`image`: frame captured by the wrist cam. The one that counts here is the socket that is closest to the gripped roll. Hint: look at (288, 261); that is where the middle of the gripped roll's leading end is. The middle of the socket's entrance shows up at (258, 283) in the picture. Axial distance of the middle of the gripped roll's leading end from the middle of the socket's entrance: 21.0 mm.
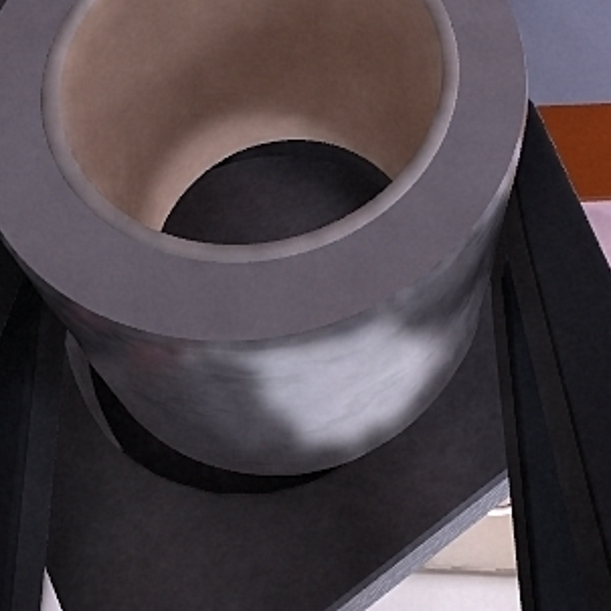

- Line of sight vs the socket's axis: 21.3 deg
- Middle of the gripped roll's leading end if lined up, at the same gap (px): (239, 220)
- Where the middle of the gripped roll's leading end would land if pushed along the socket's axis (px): (302, 320)

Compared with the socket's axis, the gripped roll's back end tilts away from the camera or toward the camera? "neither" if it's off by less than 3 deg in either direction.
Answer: neither

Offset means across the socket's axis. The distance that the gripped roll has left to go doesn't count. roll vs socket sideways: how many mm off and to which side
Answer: 4 mm, right

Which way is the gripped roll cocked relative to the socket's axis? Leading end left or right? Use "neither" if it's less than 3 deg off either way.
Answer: neither

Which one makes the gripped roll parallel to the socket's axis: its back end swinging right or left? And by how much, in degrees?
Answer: 1.1 deg left

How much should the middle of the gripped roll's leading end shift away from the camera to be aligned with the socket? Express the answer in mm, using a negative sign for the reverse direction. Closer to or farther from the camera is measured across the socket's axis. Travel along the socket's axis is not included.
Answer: 7

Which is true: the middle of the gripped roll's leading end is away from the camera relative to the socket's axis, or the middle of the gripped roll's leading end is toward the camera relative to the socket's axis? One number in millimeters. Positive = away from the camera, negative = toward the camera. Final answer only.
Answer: -7
